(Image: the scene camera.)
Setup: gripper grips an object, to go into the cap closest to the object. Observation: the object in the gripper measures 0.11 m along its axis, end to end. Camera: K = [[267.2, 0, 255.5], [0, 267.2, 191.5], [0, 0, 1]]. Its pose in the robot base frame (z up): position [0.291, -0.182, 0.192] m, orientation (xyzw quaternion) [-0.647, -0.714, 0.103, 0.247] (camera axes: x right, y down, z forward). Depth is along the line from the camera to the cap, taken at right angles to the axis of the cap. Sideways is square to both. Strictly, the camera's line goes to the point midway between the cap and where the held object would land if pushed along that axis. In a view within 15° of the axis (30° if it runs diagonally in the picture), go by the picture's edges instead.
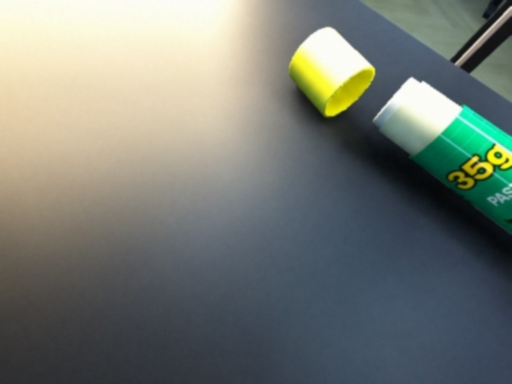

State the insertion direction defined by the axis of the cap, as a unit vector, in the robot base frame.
[-0.80, -0.60, 0.00]

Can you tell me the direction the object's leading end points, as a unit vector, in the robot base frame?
[-0.63, -0.77, -0.01]

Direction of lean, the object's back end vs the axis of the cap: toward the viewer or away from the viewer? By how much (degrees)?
Away, 11.4°

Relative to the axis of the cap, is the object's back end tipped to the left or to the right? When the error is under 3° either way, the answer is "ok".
Right

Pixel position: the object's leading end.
(390, 100)

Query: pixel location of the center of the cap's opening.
(348, 94)

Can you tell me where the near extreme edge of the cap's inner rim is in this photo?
(340, 87)

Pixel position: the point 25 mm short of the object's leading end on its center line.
(435, 133)

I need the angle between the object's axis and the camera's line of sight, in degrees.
88.0°

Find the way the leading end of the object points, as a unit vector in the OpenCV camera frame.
[-0.73, -0.66, 0.18]

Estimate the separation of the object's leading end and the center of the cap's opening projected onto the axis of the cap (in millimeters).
14.4 mm

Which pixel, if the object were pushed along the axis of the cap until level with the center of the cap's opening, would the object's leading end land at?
(370, 80)
